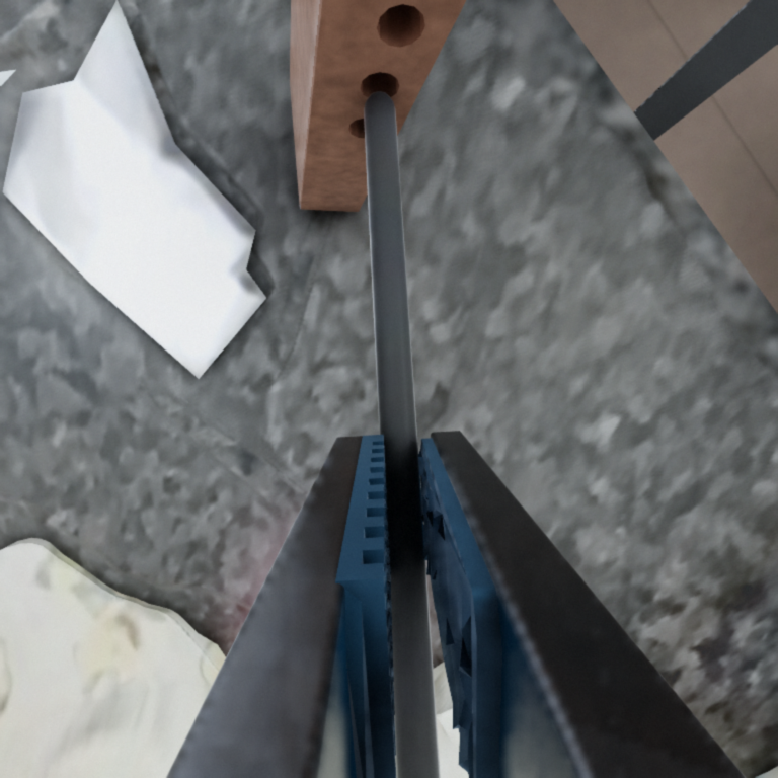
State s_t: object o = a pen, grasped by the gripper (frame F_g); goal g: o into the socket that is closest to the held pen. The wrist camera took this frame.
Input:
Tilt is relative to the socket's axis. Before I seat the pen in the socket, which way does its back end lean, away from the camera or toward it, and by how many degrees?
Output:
Toward the camera, by 16 degrees.
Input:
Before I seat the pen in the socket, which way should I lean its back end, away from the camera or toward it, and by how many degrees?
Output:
Away from the camera, by 16 degrees.
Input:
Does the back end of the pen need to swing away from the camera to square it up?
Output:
Yes
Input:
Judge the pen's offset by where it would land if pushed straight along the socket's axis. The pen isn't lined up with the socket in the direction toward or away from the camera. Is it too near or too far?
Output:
Too far
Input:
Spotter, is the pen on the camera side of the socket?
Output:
No
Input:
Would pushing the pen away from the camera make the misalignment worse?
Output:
Yes
